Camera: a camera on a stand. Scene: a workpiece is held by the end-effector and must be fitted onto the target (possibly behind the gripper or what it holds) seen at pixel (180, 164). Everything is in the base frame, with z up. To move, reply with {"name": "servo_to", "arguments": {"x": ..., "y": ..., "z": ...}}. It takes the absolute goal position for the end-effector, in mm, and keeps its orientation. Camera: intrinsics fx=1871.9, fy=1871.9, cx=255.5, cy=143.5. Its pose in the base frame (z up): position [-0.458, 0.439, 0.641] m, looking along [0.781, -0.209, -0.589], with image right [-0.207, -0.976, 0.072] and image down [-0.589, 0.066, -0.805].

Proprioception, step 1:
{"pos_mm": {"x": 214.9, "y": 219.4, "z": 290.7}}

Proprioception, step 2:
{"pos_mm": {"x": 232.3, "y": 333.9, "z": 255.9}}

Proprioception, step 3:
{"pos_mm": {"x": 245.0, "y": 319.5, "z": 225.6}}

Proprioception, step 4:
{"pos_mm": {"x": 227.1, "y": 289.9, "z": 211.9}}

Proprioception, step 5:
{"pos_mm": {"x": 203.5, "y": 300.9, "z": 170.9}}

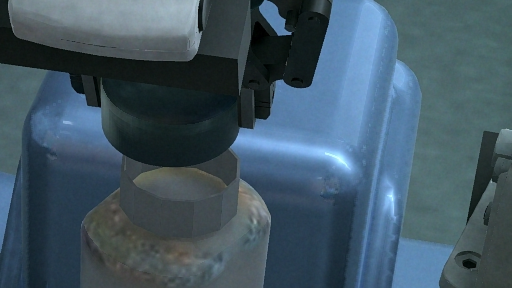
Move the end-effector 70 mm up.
{"name": "servo_to", "arguments": {"x": 203.5, "y": 300.9, "z": 240.9}}

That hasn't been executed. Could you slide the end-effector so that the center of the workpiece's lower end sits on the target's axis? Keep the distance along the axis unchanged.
{"name": "servo_to", "arguments": {"x": 211.6, "y": 293.5, "z": 170.9}}

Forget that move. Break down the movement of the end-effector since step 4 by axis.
{"x": -23.6, "y": 11.0, "z": -41.0}
